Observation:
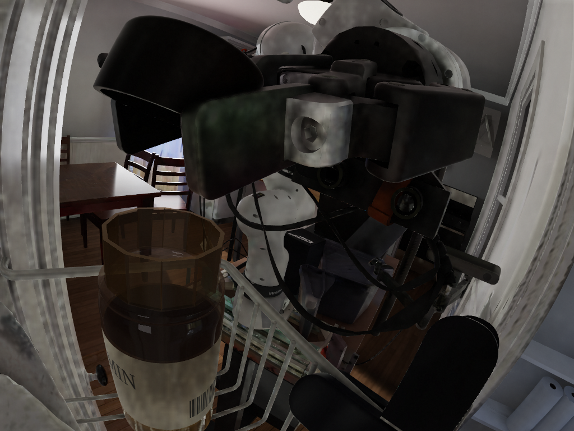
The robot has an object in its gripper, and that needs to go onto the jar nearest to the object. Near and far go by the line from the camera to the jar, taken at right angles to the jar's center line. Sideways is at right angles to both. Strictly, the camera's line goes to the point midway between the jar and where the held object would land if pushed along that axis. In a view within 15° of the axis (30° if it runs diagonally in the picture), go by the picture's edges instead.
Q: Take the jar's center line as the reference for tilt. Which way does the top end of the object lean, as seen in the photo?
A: Right
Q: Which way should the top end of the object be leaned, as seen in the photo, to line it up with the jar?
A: Left
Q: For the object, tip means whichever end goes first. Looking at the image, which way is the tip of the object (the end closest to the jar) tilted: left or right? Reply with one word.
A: left
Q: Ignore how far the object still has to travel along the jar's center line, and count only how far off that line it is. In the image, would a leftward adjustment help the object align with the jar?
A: No
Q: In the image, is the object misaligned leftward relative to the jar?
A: Yes
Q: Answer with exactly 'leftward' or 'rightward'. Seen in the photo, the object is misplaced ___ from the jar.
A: leftward
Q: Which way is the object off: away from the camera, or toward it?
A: away
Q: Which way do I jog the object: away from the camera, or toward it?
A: toward
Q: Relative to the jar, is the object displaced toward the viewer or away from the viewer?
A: Away from the viewer
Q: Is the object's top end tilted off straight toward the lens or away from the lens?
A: Away from the lens, 8.1 degrees.
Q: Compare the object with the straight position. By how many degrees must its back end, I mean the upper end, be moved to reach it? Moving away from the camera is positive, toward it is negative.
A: -8.1°
